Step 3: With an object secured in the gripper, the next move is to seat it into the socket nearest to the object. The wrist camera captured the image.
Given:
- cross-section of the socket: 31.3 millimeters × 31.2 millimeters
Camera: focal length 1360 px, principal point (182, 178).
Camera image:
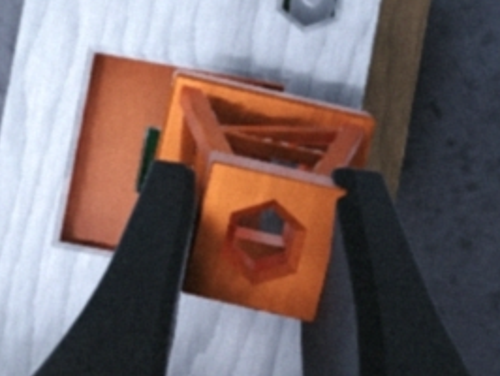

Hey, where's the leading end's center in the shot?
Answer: (249, 185)
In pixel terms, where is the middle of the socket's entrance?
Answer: (171, 163)
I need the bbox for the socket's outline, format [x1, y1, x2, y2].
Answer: [54, 47, 288, 281]
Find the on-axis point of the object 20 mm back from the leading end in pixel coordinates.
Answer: (255, 210)
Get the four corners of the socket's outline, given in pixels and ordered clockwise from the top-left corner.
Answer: (90, 47), (288, 82), (252, 281), (54, 243)
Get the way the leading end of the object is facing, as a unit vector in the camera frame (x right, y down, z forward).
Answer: [0.01, -0.16, 0.99]
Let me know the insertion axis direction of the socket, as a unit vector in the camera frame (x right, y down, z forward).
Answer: [0.06, 0.04, 1.00]
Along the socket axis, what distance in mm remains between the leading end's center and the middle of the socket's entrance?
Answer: Hard to tell from nearly end-on: roughly 0 to 16 mm. A side view would settle it.
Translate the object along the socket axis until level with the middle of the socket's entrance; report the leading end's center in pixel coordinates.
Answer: (250, 187)
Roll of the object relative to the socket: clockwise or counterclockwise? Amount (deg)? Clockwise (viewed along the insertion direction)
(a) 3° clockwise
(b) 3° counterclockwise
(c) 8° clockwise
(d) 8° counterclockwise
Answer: a
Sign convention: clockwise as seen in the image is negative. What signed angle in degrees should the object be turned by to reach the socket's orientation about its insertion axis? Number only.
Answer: 3
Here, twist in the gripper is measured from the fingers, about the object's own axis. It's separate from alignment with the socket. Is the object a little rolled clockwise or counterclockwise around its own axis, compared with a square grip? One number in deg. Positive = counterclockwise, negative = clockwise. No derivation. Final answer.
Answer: -6
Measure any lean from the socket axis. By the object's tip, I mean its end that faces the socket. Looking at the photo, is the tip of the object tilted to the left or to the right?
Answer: To the left.
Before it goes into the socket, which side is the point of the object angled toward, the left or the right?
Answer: It's angled toward the left.
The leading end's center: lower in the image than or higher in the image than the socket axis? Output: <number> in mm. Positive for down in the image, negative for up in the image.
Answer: 4
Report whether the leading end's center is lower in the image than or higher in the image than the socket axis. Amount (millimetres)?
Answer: 4 mm lower
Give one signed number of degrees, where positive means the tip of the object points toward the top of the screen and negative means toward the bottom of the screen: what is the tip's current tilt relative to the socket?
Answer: 12
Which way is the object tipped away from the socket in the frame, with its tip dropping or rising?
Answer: rising
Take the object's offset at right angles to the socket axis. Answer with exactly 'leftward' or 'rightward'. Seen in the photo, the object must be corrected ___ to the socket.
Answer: leftward
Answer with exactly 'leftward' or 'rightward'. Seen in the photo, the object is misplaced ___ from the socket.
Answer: rightward
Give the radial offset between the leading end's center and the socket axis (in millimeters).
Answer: 13
